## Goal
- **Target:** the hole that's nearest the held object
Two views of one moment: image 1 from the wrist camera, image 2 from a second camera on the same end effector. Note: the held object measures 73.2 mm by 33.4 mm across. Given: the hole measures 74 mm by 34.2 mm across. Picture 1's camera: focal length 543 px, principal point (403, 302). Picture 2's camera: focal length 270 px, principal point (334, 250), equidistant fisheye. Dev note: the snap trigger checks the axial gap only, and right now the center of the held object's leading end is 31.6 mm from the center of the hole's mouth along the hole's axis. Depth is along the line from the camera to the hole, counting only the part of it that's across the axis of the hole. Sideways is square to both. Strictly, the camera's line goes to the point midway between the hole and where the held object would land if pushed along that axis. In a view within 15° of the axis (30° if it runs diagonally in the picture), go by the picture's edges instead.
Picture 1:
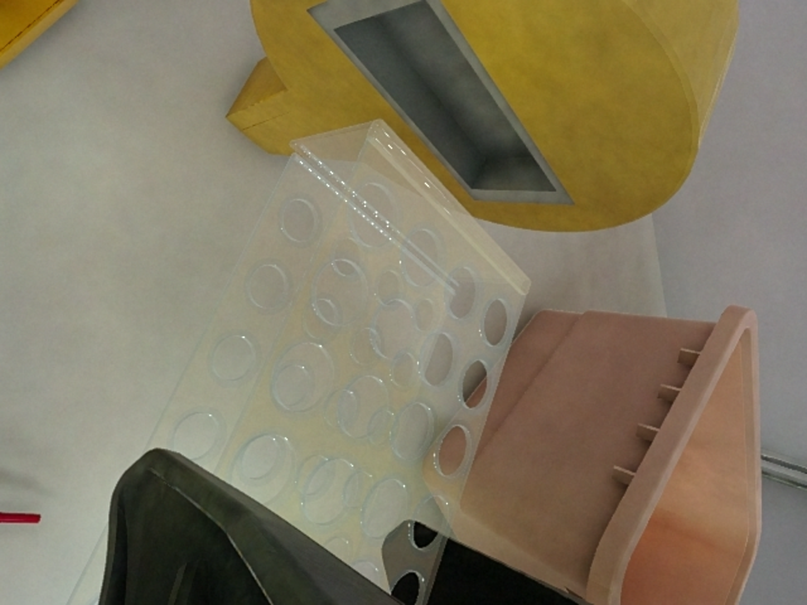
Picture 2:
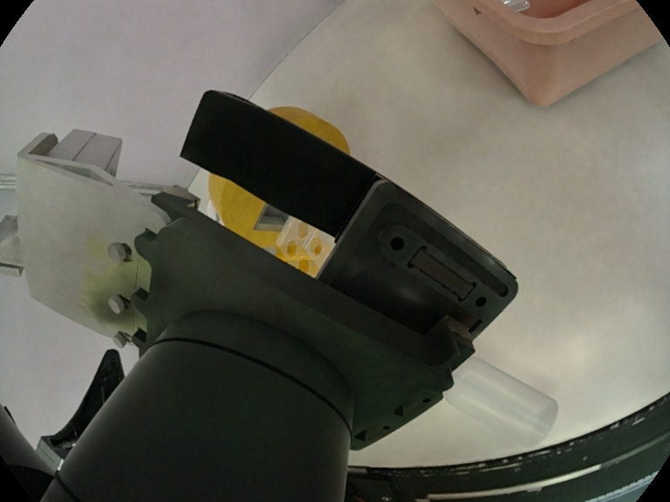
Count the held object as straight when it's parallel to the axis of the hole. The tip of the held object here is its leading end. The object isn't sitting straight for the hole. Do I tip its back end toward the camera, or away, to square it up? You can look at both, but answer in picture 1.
Away

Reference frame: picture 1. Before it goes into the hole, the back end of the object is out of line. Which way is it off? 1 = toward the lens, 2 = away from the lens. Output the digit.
1

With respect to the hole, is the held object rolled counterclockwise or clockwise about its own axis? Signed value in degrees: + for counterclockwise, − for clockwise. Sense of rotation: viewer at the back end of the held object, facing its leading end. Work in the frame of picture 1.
+1

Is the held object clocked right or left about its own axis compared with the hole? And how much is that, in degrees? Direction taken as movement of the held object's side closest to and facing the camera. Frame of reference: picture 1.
1° left

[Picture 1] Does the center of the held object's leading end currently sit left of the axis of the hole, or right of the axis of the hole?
Right

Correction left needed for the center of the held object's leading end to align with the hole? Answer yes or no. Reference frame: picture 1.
Yes
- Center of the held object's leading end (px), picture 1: (422, 215)
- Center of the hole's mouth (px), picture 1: (454, 117)
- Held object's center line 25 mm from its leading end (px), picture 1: (389, 296)
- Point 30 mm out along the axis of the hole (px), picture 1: (411, 205)
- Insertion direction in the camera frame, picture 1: [0.41, -0.89, 0.21]
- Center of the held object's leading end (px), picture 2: (312, 207)
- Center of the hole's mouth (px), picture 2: (292, 190)
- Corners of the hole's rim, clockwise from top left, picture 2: (298, 146), (326, 157), (287, 225), (258, 223)
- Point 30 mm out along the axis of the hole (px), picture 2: (311, 209)
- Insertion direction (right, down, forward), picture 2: [-0.61, -0.65, 0.46]
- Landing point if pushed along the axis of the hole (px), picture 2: (291, 186)
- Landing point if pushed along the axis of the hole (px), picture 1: (466, 122)
